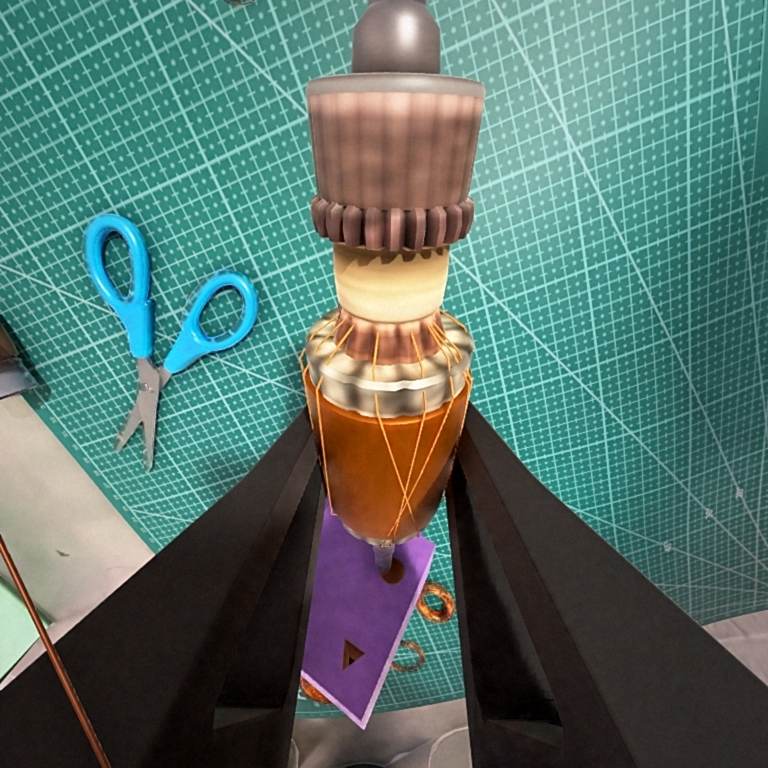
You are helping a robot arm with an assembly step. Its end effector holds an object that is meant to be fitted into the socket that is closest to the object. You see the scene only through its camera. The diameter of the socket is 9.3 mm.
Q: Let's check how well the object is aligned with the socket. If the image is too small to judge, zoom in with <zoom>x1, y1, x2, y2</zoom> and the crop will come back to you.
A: <zoom>350, 510, 450, 610</zoom>
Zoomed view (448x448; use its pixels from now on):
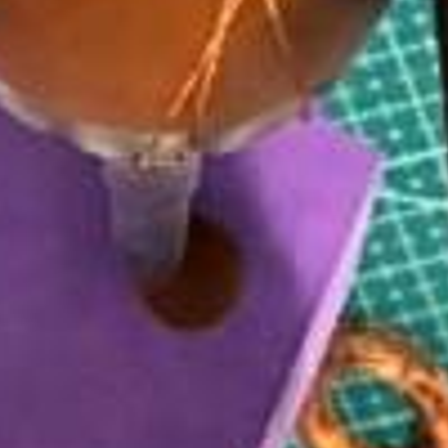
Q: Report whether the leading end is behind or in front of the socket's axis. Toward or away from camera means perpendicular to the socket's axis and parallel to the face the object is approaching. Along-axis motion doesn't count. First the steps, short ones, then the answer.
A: Leading end at (149, 244), socket at (188, 270)
Gap along the axis ≈ 0.6 mm
Pushed straight in, it lands at (149, 247)
Its miss has a component of 19.9 px away from the viewer
Scale that way ≈ 12.0 px/mm
Offset = 19.9 / 12.0 = 1.7 mm
So: behind
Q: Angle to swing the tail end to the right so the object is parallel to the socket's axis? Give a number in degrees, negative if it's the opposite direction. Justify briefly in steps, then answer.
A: Leading end at (149, 244)
30 mm back along its center line: (153, 93)
If it were straight, that would be at (155, 85)
The difference has a component of 1.3 px to the left
At about 12.94 px/mm, that's 1.3 / 12.94 = 0.1 mm
Its tail end leans asin(0.1 / 30) = 0° that way
So: 0
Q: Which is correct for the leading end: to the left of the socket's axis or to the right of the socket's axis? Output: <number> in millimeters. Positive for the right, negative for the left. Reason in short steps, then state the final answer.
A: Leading end at (149, 244), socket at (188, 270)
Gap along the axis ≈ 0.6 mm
Pushed straight in, it lands at (149, 247)
Its miss has a component of 40.9 px to the left
Scale that way ≈ 11.02 px/mm
Offset = 40.9 / 11.02 = 3.7 mm
So: -3.7
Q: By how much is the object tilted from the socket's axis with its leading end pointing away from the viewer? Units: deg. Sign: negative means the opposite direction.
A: 1
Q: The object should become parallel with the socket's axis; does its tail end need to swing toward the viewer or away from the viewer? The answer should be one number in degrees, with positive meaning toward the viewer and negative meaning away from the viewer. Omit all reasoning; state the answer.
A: -1
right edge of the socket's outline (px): (240, 275)
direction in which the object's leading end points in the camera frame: [-0.01, 0.77, 0.64]
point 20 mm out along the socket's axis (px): (197, 172)
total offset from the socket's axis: 4.1 mm
